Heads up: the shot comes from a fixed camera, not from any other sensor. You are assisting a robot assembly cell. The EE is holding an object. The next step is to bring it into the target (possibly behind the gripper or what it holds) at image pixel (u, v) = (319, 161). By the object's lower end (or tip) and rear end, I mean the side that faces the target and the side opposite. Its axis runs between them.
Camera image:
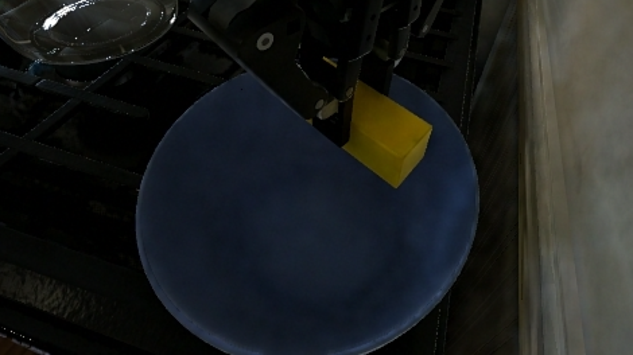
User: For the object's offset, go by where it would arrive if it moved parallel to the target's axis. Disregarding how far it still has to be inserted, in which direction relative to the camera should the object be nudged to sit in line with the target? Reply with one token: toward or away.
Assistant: toward

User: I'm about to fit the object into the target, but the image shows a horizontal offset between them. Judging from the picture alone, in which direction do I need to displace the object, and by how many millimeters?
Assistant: Left, 17.3 mm.

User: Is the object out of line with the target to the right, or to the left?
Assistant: right

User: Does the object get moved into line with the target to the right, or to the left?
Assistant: left
